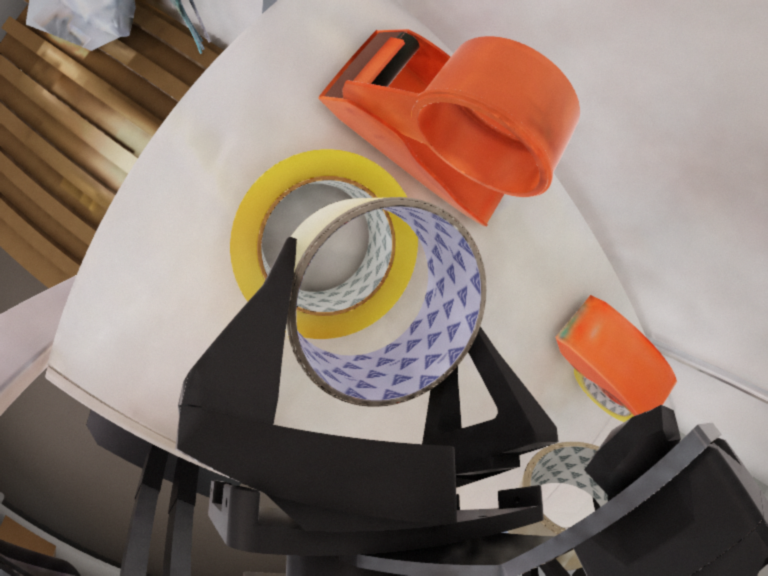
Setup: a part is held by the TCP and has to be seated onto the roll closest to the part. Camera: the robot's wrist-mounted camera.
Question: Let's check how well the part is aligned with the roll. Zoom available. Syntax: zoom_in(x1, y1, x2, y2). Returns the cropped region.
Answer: zoom_in(150, 30, 540, 420)
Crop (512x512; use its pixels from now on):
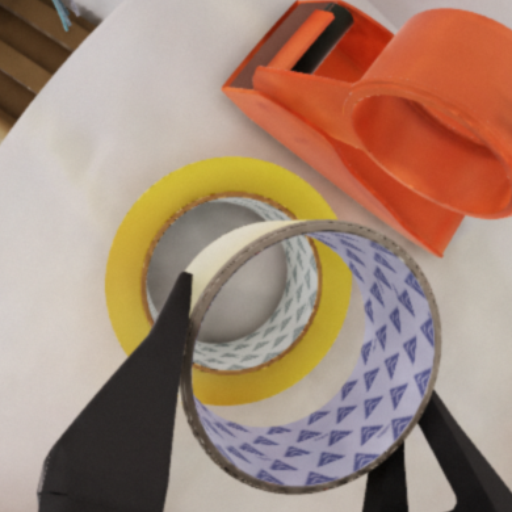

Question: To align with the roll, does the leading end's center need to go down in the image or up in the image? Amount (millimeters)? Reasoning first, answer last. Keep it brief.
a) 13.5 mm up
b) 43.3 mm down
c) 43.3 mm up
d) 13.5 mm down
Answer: Leading end at [275, 333], roll at [235, 286]
Gap along the axis ≈ 32.5 mm
Pushed straight on, it lands at [255, 315]
Its miss has a component of 30.4 px down in the image
Scale that way ≈ 2.26 px/mm
Offset = 30.4 / 2.26 = 13.5 mm
Answer: a

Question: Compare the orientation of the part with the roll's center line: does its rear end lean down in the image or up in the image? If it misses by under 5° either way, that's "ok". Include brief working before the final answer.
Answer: Leading end at [275, 333]
30 mm back along its center line: [306, 354]
If it were straight, that would be at [303, 356]
The difference has a component of 1.6 px up in the image
At about 3.06 px/mm, that's 1.6 / 3.06 = 0.5 mm
Its rear end leans asin(0.5 / 30) = 1° that way, so its leading end points down in the image
Answer: ok

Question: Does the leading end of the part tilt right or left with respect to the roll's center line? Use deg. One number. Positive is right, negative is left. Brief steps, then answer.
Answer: Leading end at [275, 333]
30 mm back along its center line: [306, 354]
If it were straight, that would be at [303, 356]
The difference has a component of 3.8 px right
At about 3.04 px/mm, that's 3.8 / 3.04 = 1.2 mm
Its rear end leans asin(1.2 / 30) = 2° that way, so its leading end points left
Answer: -2

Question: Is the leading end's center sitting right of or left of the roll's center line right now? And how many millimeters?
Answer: Right, 8.5 mm

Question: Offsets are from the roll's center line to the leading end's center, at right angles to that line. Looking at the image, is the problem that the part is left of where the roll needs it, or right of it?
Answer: It's right of it.

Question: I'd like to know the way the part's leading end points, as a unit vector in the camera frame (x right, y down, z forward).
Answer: [-0.38, -0.23, 0.89]

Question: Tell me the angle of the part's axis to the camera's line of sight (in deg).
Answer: 23°

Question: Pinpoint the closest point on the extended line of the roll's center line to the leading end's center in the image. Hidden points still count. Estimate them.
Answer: [252, 299]

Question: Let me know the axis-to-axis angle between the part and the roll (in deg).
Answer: 3°
